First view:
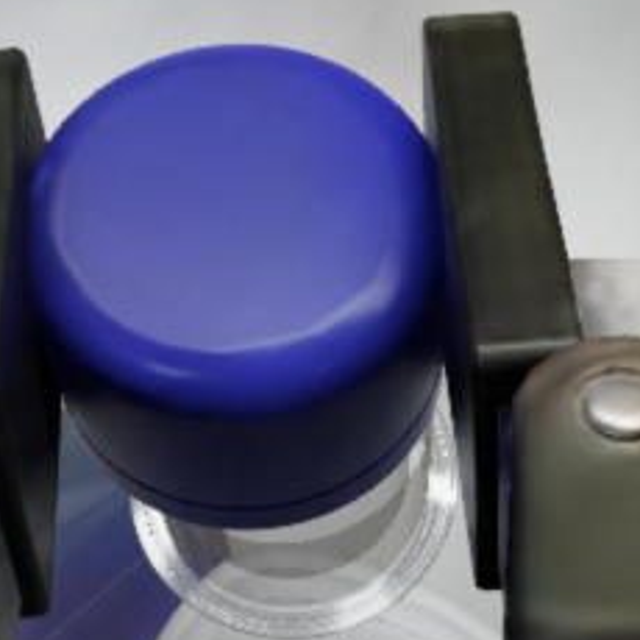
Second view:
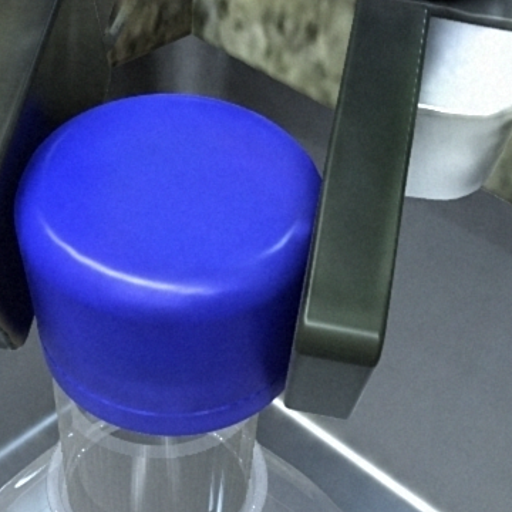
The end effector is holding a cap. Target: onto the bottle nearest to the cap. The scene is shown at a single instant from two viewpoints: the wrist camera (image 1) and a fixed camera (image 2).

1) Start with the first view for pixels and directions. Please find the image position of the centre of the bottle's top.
(281, 395)
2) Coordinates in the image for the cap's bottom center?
(252, 355)
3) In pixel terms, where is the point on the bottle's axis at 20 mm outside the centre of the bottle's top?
(265, 296)
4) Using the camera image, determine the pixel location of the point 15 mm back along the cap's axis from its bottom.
(237, 254)
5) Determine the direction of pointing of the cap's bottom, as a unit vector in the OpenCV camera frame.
[0.03, 0.49, 0.87]
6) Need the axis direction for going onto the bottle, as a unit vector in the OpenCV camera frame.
[0.03, 0.39, 0.92]
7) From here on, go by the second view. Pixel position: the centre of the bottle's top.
(159, 374)
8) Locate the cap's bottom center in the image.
(175, 326)
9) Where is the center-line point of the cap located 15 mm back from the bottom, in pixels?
(174, 231)
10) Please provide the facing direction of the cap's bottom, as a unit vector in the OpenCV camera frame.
[-0.07, 0.60, 0.80]
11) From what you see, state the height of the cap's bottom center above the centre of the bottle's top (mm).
8.9 mm
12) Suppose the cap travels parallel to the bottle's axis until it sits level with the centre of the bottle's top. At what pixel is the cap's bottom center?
(173, 378)
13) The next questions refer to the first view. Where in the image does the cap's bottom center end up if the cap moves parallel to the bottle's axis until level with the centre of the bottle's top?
(260, 396)
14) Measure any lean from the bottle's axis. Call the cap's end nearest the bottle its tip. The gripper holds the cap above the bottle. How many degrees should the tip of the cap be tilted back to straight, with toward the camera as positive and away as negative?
-6°
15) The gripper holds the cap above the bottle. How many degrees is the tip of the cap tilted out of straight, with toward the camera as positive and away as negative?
+6°
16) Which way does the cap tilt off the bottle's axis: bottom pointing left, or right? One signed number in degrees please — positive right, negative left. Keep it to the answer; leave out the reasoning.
-1
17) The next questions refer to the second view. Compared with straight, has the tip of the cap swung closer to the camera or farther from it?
farther
